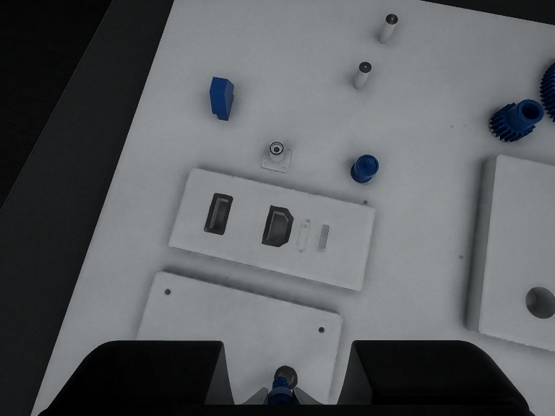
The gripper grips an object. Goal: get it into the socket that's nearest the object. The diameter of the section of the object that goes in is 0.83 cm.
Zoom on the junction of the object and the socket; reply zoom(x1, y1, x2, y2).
zoom(220, 316, 320, 416)
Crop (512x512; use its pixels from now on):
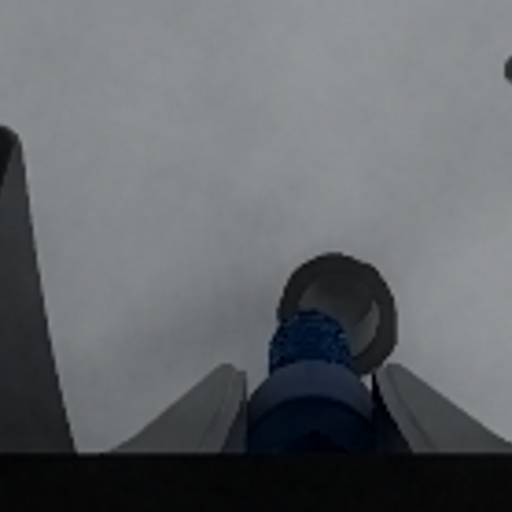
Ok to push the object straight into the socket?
Not yet. Move the object 3.0 mm to the right. Then slide it straight in.
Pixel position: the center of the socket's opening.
(337, 318)
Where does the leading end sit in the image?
(309, 352)
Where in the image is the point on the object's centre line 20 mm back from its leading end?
(312, 435)
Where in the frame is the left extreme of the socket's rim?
(296, 319)
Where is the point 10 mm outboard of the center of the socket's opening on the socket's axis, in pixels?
(339, 352)
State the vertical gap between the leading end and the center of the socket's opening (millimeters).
9.8 mm
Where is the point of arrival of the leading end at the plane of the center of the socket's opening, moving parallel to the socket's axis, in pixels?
(309, 318)
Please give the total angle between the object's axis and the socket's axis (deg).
1 degree
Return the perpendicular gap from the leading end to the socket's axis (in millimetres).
3.0 mm
